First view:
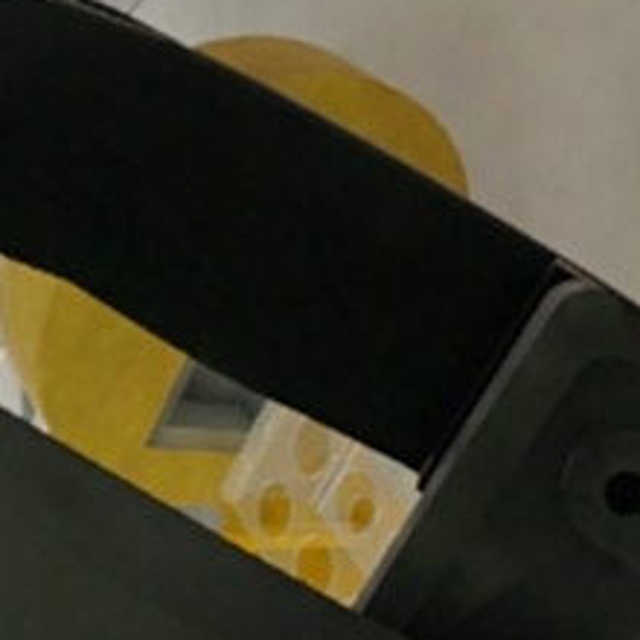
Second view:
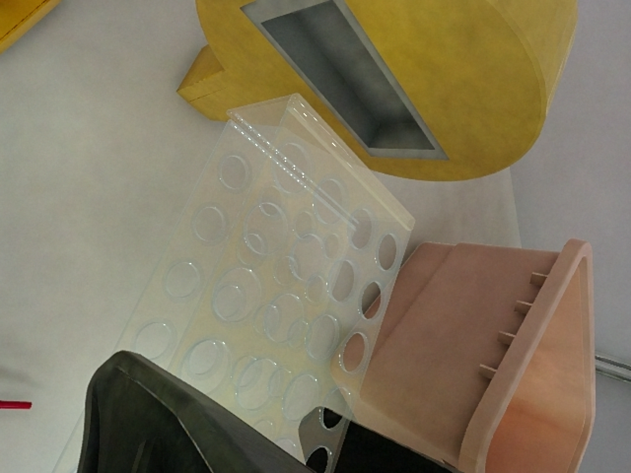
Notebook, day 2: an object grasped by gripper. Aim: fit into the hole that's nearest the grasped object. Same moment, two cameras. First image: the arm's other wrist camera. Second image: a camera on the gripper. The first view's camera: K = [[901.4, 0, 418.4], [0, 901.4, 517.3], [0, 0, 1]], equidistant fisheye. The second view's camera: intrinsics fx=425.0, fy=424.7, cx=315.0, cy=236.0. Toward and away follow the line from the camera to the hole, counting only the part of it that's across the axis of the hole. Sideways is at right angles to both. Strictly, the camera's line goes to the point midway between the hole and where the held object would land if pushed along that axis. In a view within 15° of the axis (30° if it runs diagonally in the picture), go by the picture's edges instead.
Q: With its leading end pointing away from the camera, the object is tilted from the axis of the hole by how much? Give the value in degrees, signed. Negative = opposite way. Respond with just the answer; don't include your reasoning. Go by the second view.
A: 5
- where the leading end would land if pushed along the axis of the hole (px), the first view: x=273, y=303
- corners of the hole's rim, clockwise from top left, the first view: x=297, y=169, x=391, y=206, x=261, y=434, x=164, y=426
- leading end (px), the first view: x=343, y=372
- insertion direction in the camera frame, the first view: [-0.61, -0.65, 0.46]
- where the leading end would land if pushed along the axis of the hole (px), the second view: x=364, y=95
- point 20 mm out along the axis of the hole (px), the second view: x=333, y=136
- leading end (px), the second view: x=330, y=168
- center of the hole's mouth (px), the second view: x=355, y=91
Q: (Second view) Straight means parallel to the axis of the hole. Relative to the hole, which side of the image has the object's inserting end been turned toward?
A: Left
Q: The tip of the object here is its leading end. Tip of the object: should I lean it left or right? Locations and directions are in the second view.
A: Right.
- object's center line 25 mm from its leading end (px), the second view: x=304, y=231
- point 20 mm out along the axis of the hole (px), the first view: x=319, y=356
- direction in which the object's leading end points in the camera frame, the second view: [0.35, -0.89, 0.28]
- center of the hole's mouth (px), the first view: x=276, y=314
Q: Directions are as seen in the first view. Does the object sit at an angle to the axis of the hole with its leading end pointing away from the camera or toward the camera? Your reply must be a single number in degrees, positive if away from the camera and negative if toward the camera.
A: 5
